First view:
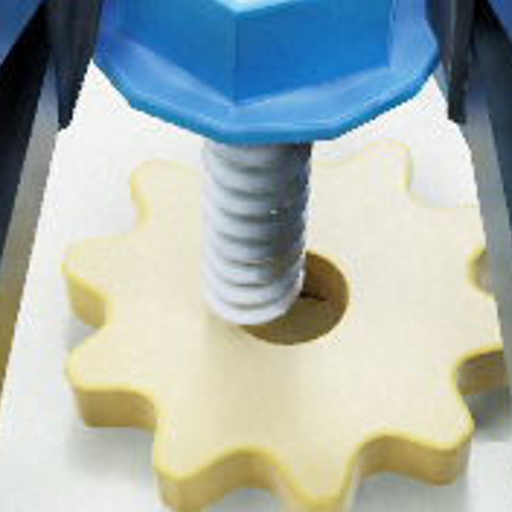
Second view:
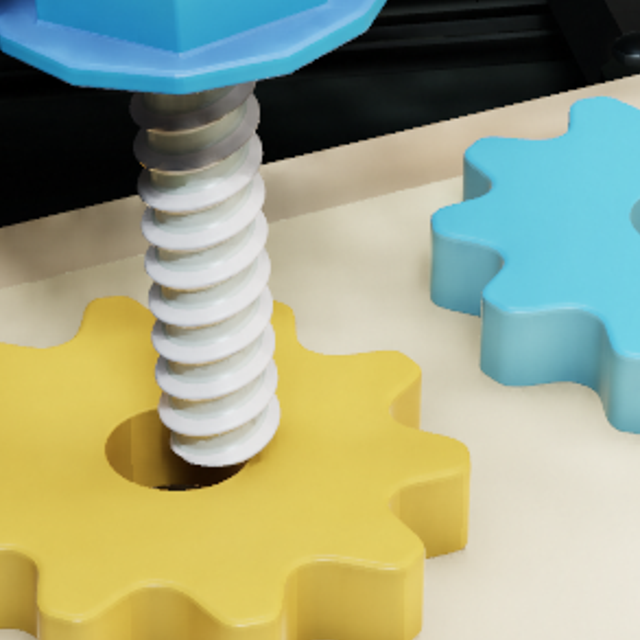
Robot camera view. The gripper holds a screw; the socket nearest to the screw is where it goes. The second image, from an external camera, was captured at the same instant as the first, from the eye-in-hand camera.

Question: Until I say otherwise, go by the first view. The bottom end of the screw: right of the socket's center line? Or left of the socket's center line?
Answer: left

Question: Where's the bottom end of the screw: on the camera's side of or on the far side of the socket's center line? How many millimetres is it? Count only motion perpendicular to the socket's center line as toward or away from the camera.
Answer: 0 mm

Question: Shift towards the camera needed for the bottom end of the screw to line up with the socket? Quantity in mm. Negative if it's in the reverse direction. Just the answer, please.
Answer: 0

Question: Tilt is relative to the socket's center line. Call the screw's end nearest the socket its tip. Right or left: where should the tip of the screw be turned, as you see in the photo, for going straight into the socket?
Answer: right

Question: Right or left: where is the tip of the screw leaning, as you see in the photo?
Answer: left
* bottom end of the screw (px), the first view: [251, 289]
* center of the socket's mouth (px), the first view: [288, 295]
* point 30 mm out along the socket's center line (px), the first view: [281, 131]
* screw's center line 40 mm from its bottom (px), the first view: [260, 51]
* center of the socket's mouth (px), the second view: [178, 446]
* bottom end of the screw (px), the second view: [223, 436]
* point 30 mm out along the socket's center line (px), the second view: [172, 165]
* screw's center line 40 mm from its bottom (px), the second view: [192, 60]
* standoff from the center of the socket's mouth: 1 mm
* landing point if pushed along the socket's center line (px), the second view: [223, 444]
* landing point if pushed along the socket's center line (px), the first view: [251, 293]

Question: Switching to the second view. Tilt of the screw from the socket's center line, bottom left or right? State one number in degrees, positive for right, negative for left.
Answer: 3
